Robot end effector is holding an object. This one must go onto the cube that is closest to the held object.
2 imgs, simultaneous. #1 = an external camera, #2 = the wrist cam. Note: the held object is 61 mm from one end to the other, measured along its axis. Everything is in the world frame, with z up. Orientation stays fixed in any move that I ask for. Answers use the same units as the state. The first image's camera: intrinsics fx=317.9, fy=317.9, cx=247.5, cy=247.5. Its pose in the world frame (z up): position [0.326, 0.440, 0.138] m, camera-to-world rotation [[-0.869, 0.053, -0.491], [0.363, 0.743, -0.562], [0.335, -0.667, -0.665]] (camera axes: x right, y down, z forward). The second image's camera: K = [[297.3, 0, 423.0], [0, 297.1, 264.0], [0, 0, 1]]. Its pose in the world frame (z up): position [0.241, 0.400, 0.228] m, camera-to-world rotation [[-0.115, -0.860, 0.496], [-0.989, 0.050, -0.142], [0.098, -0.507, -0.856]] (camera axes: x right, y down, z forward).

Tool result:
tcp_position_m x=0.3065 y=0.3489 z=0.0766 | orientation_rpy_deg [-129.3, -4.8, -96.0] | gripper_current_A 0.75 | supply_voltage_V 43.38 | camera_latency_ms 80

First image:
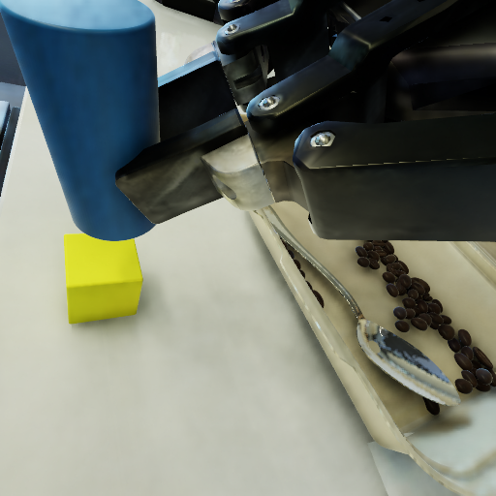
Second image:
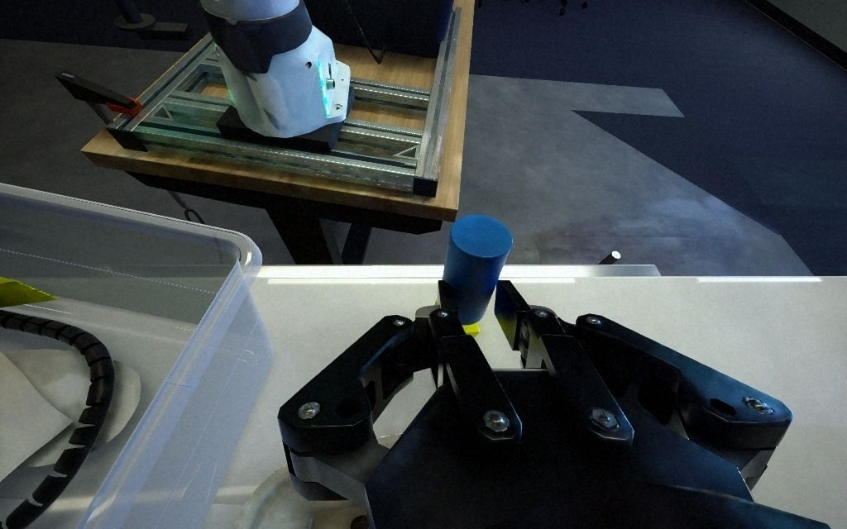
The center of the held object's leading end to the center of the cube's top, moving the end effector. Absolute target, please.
x=0.3103 y=0.3453 z=0.0477
